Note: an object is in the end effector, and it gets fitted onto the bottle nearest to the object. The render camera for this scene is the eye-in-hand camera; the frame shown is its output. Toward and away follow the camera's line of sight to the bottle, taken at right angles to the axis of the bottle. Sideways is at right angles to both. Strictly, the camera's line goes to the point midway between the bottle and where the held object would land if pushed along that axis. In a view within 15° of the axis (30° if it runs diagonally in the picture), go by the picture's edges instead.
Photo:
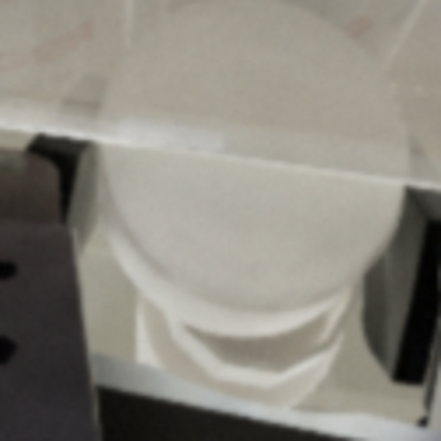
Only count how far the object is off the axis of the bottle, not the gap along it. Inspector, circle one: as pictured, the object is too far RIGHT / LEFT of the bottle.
Left

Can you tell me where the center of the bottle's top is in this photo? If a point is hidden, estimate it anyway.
(261, 251)

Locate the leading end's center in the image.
(239, 173)

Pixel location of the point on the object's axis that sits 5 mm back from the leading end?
(243, 163)

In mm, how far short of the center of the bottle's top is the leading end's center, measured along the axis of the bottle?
31 mm

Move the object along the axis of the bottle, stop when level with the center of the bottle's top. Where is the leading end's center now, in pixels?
(218, 235)

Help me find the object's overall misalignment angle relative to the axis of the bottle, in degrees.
4
